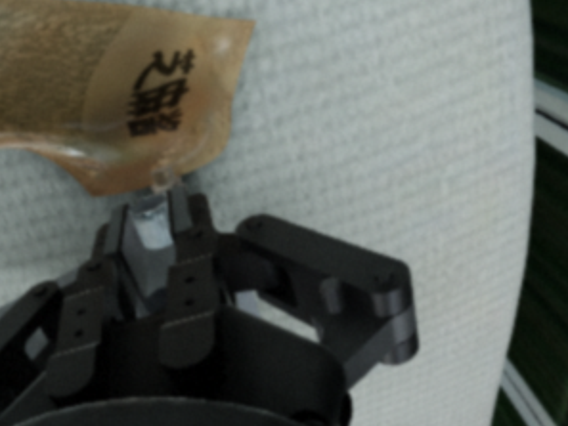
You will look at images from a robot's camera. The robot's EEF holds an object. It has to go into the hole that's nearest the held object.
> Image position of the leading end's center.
(163, 239)

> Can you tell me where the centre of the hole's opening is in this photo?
(163, 299)

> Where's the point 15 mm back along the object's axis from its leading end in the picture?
(149, 205)

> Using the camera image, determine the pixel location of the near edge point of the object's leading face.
(167, 247)

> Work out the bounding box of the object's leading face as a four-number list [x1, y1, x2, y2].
[144, 228, 182, 250]

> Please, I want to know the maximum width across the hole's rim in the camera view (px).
42 px

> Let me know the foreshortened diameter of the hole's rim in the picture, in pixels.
25 px

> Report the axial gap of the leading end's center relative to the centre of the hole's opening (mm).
27 mm

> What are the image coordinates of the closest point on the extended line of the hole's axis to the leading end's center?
(141, 248)

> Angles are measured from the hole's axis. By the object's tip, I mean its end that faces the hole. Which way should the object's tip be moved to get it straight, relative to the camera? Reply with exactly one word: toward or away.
away

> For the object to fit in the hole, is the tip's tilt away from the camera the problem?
No

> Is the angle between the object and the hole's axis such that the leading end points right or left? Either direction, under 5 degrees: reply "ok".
ok

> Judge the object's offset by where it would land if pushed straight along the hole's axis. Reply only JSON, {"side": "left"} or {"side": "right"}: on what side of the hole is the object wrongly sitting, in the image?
{"side": "right"}
